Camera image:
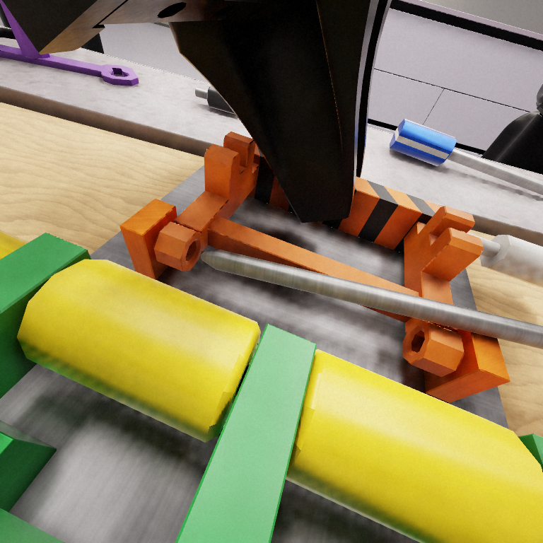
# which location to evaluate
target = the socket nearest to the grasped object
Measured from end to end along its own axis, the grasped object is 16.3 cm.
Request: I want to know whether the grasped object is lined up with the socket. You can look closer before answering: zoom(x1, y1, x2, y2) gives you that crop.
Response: zoom(160, 170, 300, 310)
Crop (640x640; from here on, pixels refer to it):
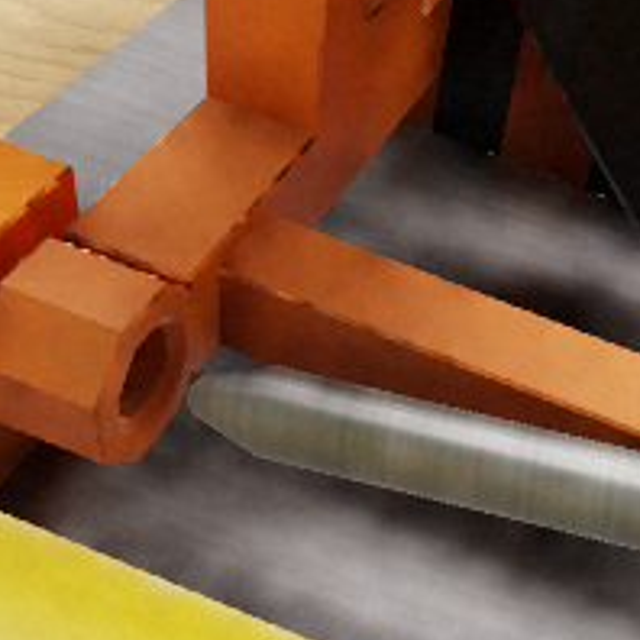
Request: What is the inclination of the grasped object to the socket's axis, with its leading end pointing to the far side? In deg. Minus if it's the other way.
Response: 0.9
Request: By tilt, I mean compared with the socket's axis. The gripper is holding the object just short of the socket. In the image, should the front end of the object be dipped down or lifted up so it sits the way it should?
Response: up
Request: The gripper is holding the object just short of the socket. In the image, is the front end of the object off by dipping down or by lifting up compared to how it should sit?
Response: down
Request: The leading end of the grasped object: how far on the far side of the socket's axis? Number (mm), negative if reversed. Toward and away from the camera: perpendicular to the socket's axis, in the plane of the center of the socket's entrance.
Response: -4
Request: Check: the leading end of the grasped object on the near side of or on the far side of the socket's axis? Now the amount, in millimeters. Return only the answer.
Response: 4 mm to the near side
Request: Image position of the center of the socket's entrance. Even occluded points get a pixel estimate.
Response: (152, 376)
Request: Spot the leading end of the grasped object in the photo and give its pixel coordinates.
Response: (195, 393)
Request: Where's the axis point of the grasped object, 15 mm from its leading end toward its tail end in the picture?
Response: (415, 446)
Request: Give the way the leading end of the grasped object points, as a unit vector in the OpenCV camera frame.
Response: [-0.97, -0.23, 0.10]
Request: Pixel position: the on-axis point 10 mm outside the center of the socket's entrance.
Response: (283, 428)
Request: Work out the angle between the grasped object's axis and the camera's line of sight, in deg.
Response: 68.8
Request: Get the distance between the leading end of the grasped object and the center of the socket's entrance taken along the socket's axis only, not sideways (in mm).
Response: 5
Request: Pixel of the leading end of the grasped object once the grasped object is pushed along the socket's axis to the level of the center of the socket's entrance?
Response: (127, 366)
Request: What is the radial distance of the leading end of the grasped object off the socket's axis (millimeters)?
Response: 4
